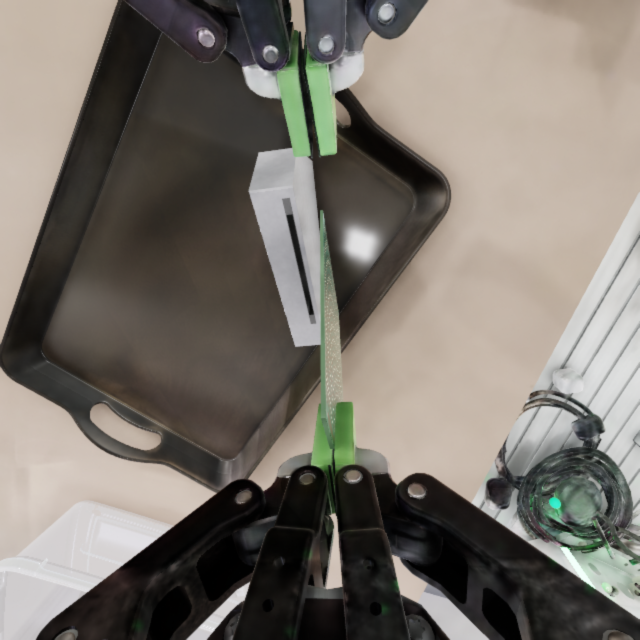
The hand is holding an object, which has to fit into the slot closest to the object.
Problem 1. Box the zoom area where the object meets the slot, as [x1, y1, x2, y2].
[140, 160, 490, 510]
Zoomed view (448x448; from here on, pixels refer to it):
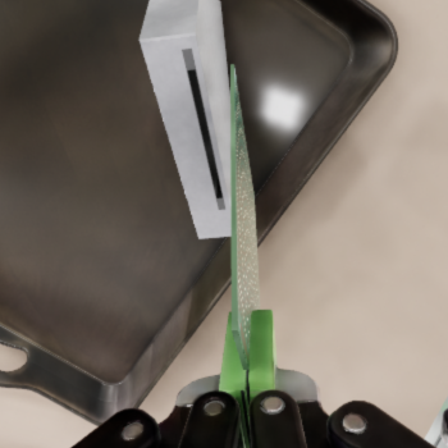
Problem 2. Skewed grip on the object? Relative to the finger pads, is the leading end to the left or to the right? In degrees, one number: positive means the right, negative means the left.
-1
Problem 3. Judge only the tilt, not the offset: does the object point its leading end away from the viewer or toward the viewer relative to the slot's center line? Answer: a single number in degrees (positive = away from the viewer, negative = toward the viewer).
1
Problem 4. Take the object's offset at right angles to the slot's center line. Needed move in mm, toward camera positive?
-6.9 mm
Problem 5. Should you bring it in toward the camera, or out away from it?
Out away from it
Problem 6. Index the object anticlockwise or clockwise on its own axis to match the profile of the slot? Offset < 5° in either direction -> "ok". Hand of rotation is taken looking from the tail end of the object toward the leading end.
ok
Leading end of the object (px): (244, 139)
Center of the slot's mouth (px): (207, 142)
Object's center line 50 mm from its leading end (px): (246, 217)
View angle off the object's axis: 39°
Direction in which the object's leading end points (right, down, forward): [0.00, -0.73, 0.68]
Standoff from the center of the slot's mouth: 5.2 mm
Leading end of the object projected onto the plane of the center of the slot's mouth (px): (243, 132)
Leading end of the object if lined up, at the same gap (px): (207, 149)
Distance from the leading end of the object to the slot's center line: 19.1 mm
